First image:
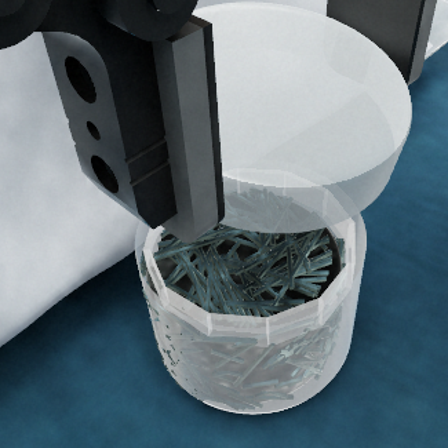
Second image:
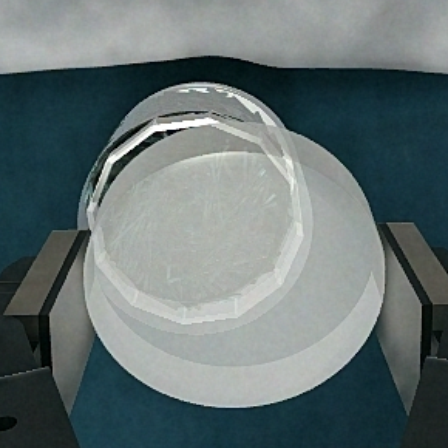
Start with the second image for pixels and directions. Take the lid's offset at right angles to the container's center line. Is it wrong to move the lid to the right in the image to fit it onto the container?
Yes
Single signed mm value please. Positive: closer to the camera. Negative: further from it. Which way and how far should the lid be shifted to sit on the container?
-3.5
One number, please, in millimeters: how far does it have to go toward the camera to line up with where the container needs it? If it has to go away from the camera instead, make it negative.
-3.5 mm
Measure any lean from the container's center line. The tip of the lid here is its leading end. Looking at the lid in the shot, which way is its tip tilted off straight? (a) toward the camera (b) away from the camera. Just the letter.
a
